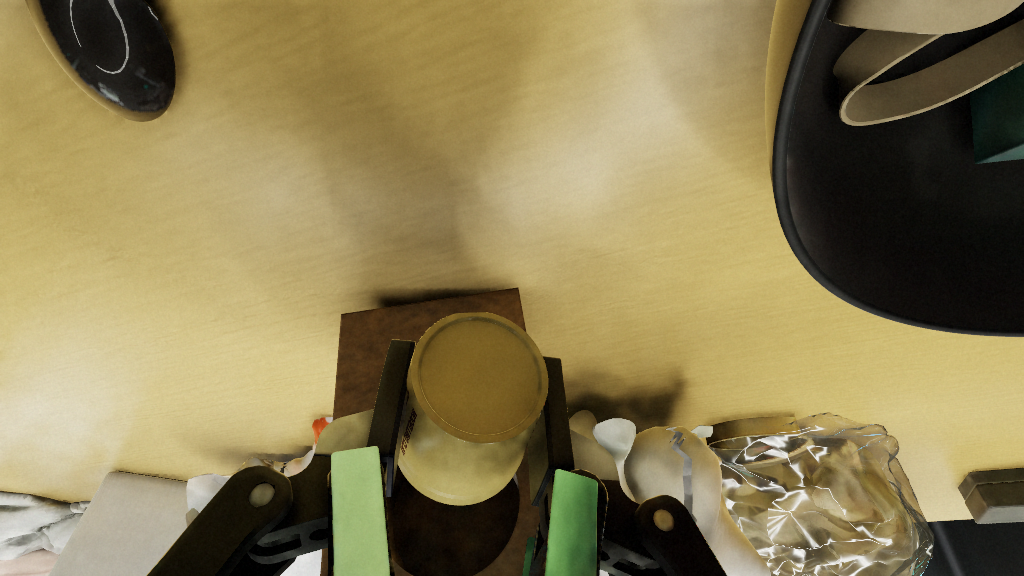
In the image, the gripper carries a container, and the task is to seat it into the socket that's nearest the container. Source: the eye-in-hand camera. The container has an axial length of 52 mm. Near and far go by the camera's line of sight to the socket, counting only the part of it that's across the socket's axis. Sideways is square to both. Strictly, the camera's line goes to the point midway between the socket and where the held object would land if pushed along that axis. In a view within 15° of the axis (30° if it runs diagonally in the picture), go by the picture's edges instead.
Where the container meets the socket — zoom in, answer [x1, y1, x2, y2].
[300, 246, 630, 576]
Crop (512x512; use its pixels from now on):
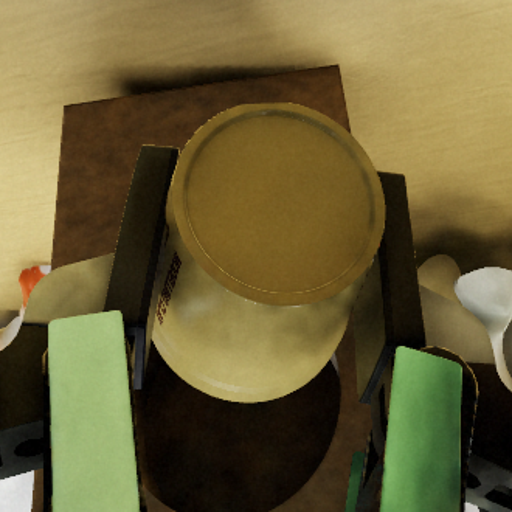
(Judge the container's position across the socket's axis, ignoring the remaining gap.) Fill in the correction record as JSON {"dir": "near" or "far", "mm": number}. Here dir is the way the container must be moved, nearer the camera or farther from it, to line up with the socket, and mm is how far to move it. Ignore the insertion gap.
{"dir": "near", "mm": 11.4}
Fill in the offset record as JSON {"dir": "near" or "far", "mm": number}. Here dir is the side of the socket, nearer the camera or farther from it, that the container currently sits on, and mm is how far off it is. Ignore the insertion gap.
{"dir": "far", "mm": 11.4}
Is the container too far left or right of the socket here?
right
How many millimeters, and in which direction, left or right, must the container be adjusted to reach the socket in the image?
13.2 mm, left
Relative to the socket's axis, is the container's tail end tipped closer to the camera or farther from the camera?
Closer
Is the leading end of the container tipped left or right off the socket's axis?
Left
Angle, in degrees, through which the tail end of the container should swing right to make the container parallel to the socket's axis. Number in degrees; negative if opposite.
-12
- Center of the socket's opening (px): (228, 389)
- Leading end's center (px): (246, 290)
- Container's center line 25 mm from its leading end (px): (260, 248)
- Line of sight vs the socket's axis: 18°
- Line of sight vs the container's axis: 20°
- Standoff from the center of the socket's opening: 17.4 mm
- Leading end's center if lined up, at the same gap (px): (214, 367)
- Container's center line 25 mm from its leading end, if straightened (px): (227, 242)
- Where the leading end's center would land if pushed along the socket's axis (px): (257, 317)
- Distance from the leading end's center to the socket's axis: 17.4 mm
